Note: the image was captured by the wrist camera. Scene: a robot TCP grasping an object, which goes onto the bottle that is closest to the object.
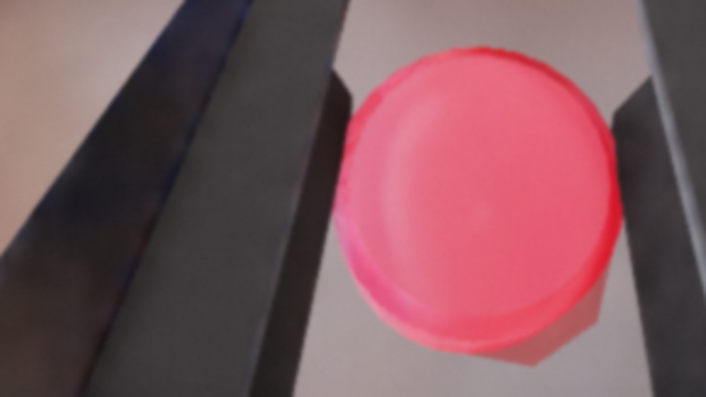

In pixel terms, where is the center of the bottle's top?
(518, 265)
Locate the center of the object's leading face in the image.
(471, 217)
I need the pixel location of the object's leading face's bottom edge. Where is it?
(473, 354)
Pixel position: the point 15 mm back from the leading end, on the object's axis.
(478, 189)
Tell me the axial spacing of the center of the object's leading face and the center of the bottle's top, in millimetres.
6.0 mm
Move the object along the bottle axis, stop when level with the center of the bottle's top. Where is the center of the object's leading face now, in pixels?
(462, 208)
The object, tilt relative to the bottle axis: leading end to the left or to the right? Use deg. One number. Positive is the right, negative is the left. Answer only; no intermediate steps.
6
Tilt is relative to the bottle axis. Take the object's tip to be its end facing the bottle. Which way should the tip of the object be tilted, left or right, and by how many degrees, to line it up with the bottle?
Left, 6 degrees
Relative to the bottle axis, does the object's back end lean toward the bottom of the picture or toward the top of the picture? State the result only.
up
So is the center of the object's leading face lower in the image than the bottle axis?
no
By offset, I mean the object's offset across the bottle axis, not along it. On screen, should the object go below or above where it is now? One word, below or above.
below
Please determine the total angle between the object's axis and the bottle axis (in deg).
20°
